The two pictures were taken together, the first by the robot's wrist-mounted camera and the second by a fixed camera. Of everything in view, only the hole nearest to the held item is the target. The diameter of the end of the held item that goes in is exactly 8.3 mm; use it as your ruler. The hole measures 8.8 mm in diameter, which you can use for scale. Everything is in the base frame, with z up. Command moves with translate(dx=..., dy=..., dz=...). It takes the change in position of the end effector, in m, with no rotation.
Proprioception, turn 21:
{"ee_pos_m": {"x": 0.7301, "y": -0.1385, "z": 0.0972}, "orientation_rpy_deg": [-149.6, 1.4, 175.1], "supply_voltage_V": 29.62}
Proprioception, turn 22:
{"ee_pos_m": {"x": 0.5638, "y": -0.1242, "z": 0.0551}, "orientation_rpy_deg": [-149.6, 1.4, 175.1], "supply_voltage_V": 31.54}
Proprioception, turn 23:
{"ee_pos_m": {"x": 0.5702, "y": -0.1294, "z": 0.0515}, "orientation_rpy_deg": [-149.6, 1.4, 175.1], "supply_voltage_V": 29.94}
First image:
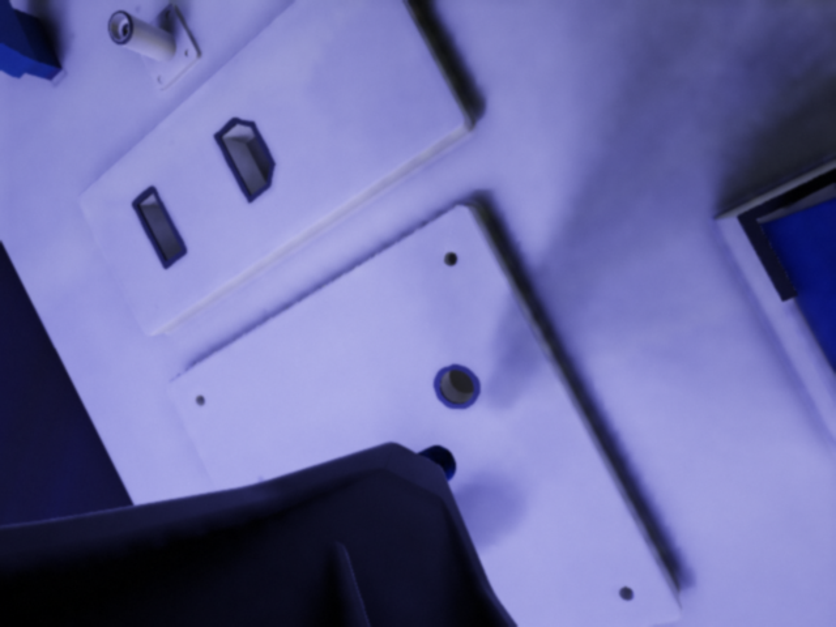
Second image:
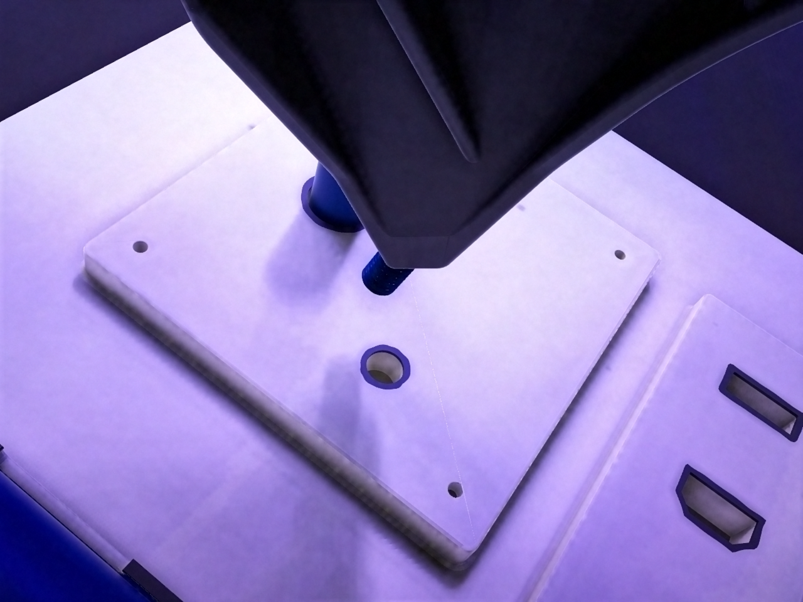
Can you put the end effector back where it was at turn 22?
translate(dx=-0.0064, dy=0.0052, dz=0.0036)
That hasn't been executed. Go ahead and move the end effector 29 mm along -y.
translate(dx=0.0000, dy=-0.0290, dz=0.0000)
